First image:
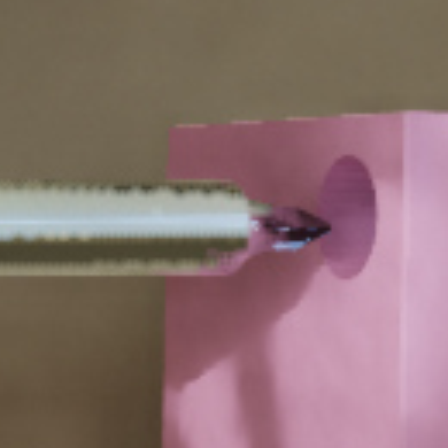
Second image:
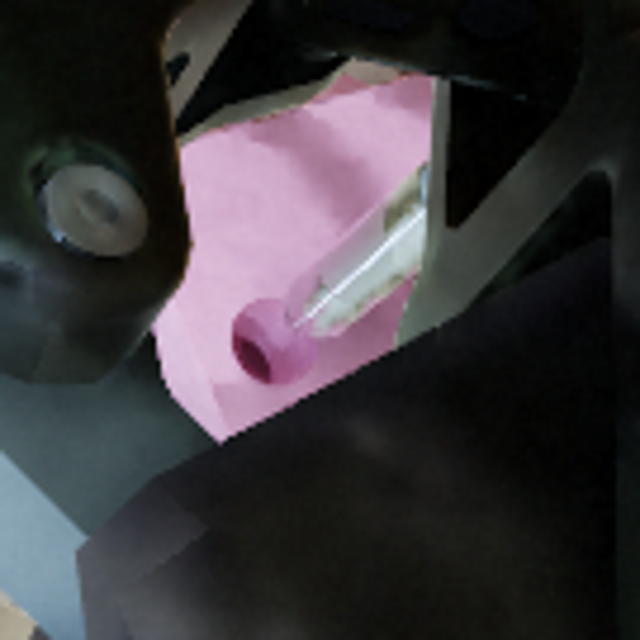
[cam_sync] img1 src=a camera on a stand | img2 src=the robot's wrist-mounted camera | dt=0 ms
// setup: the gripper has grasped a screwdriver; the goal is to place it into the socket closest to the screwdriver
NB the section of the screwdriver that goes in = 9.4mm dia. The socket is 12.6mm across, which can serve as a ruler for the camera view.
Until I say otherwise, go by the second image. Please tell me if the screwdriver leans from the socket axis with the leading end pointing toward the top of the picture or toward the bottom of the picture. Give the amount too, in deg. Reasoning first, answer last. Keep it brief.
Leading end at (290, 328)
30 mm back along its center line: (368, 262)
If it were straight, that would be at (372, 267)
The difference has a component of 3.9 px toward the top of the picture
At about 7.45 px/mm, that's 3.9 / 7.45 = 0.5 mm
Its tail end leans asin(0.5 / 30) = 1° that way, so its leading end points toward the bottom of the picture
Answer: 1° down

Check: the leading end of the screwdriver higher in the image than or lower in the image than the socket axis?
higher
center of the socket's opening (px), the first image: (347, 217)
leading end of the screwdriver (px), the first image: (328, 227)
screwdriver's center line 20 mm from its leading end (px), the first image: (152, 227)
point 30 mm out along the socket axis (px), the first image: (77, 209)
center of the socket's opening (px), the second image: (274, 341)
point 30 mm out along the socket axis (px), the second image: (355, 281)
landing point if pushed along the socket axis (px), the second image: (289, 329)
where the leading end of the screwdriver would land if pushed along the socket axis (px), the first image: (333, 227)

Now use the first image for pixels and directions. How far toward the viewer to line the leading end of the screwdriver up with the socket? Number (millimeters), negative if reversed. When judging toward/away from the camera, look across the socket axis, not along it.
2.8

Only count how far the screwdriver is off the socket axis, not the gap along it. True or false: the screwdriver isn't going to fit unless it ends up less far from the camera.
True
